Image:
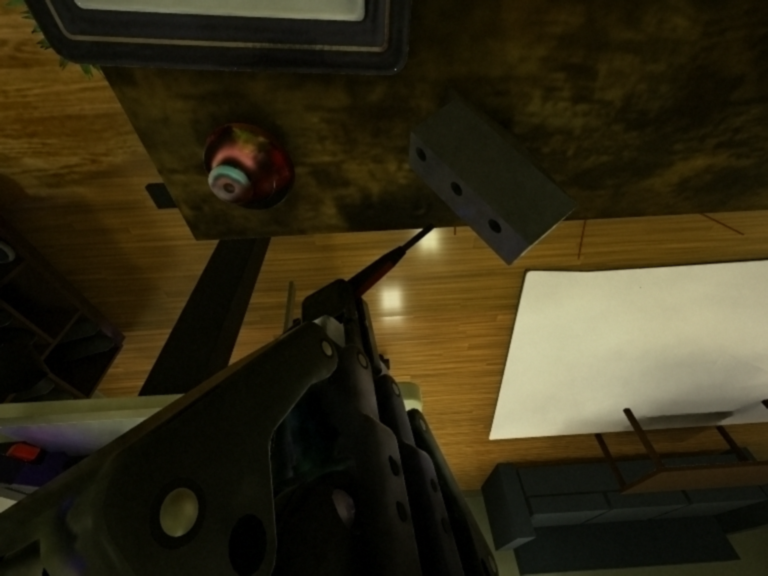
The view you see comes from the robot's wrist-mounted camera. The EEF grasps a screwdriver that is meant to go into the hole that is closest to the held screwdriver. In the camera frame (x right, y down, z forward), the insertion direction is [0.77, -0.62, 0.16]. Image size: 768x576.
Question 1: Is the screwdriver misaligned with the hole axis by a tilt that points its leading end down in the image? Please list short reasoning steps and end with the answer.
Leading end at [432, 225]
30 mm back along its center line: [378, 270]
If it were straight, that would be at [378, 268]
The difference has a component of 2.2 px down in the image
At about 2.4 px/mm, that's 2.2 / 2.4 = 0.9 mm
Its rear end leans asin(0.9 / 30) = 2° that way, so its leading end points up in the image
So: no
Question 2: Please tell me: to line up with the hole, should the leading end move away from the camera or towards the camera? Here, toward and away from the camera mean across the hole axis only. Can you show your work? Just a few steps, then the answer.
Leading end at [432, 225], hole at [456, 189]
Gap along the axis ≈ 20.4 mm
Pushed straight in, it lands at [467, 197]
Its miss has a component of 3.7 px towards the camera
Scale that way ≈ 1.19 px/mm
Offset = 3.7 / 1.19 = 3.1 mm
So: away
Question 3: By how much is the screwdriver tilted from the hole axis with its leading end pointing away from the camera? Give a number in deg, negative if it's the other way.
-7
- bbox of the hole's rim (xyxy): [450, 181, 462, 196]
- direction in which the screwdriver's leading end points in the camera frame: [0.77, -0.64, 0.03]
